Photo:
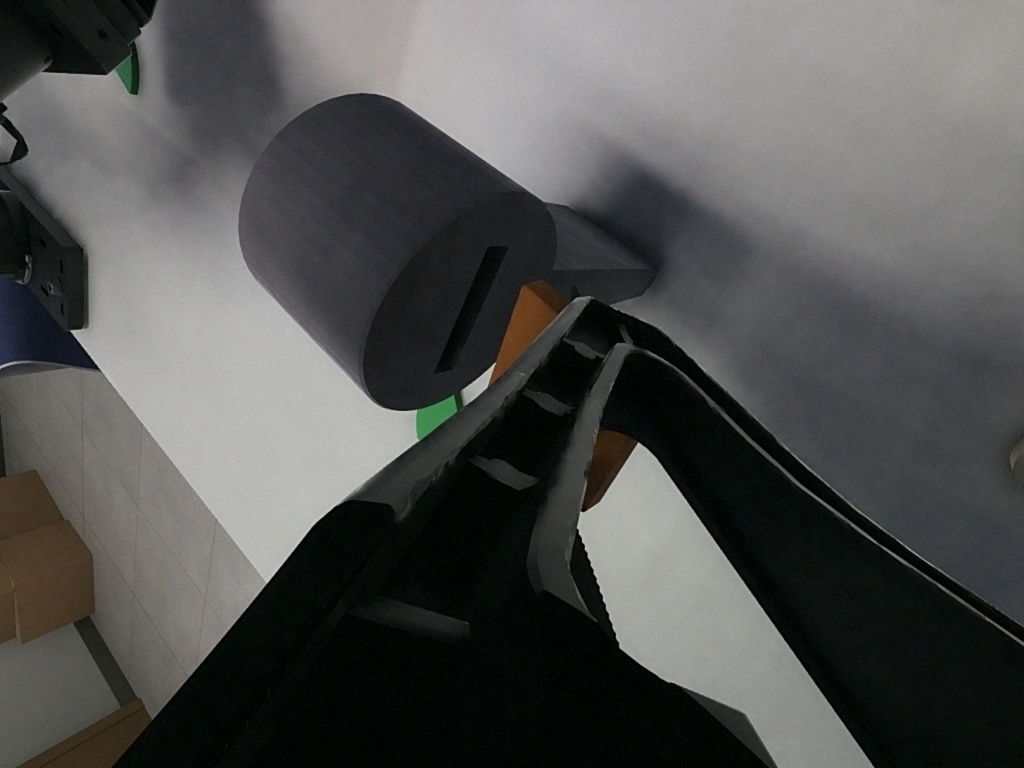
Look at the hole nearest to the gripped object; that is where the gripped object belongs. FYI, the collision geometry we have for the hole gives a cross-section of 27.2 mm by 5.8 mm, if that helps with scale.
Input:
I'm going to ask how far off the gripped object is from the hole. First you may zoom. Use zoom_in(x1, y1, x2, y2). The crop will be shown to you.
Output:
zoom_in(240, 130, 670, 560)
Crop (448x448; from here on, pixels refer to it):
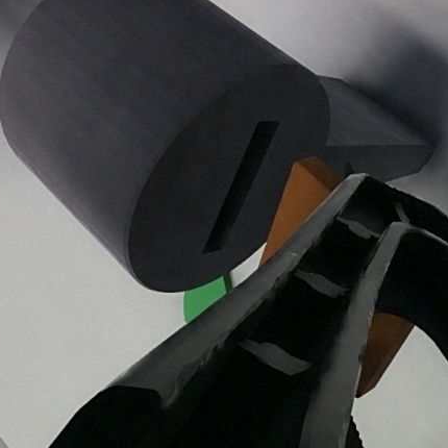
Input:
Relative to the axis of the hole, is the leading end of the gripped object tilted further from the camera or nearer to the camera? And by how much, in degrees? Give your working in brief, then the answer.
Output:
If it were straight, the gripped object would be seen about 65° from end-on
It's seen about 62° from end-on
Its tail end leans 65 - 62 = 3° nearer to the camera, so its leading end points further from the camera
Answer: further, 3°
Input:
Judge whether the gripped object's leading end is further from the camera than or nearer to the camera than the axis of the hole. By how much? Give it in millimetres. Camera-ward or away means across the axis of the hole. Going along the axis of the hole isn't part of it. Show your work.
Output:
Leading end at (279, 225), hole at (239, 190)
Gap along the axis ≈ 13.2 mm
Pushed straight in, it lands at (223, 177)
Its miss has a component of 20.6 px nearer to the camera
Scale that way ≈ 3.1 px/mm
Offset = 20.6 / 3.1 = 6.6 mm
Answer: nearer, 6.6 mm
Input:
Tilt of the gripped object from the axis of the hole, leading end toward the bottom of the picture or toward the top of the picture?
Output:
up
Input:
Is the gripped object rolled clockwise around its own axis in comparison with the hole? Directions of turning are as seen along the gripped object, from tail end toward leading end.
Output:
no
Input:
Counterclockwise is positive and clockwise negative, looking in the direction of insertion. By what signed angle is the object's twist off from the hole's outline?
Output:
+12°
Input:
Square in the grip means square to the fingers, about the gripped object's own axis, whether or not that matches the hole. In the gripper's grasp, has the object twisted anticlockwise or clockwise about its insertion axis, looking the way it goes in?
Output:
Anticlockwise
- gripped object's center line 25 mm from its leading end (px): (396, 338)
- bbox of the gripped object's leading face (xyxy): [250, 153, 314, 286]
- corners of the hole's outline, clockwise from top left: (258, 121), (280, 120), (222, 249), (201, 254)
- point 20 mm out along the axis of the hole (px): (322, 262)
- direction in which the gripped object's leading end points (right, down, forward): [-0.64, -0.64, 0.43]
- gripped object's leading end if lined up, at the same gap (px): (292, 236)
